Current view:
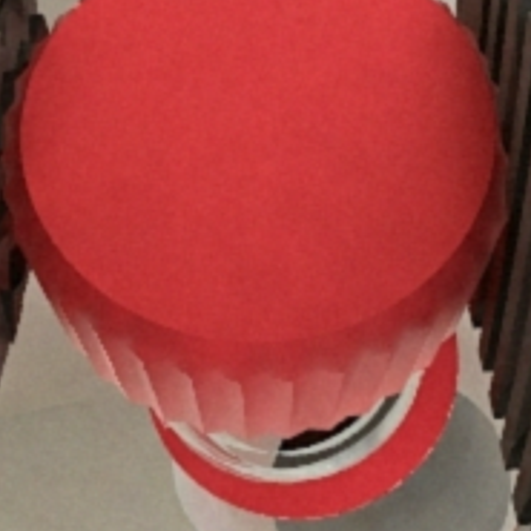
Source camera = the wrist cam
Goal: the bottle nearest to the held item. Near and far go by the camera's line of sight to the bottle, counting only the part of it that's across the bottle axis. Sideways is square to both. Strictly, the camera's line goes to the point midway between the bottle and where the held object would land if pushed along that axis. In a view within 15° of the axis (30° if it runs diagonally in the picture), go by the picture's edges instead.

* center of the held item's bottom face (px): [259, 233]
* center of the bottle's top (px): [274, 328]
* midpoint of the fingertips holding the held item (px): [259, 53]
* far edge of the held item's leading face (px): [162, 76]
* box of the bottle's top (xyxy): [137, 198, 416, 467]
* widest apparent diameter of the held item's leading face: 429 px
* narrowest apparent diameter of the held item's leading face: 386 px
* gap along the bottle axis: 19.7 mm
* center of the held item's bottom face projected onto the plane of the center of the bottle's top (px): [300, 306]
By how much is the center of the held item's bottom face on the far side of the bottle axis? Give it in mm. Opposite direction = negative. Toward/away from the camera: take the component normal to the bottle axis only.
0.5
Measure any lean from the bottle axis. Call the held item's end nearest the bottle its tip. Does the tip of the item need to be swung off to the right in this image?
Yes.
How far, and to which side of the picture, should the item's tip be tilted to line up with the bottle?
11° to the right
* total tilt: 11°
